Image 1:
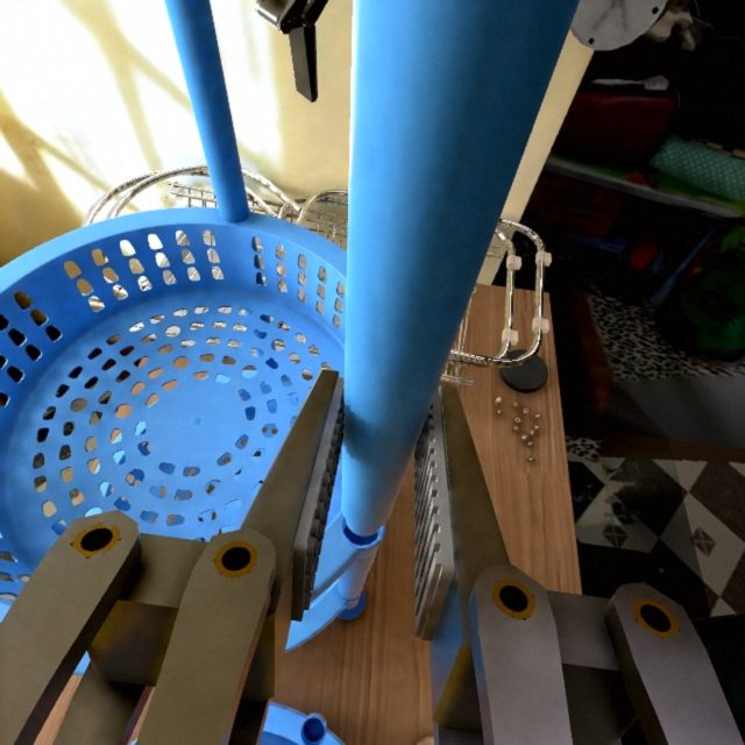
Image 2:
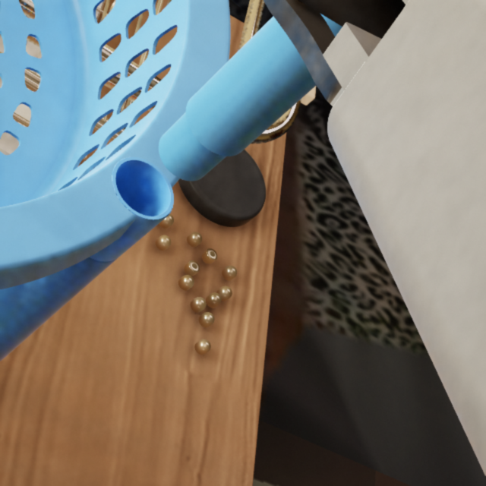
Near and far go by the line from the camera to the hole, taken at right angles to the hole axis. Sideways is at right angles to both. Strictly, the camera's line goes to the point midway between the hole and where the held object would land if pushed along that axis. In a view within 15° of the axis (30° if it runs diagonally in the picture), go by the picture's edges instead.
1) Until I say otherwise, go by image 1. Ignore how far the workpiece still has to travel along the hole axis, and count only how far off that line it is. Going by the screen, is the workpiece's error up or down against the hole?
The error is down on the screen.
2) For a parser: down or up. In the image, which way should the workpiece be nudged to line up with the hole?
up
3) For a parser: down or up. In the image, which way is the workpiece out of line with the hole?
down
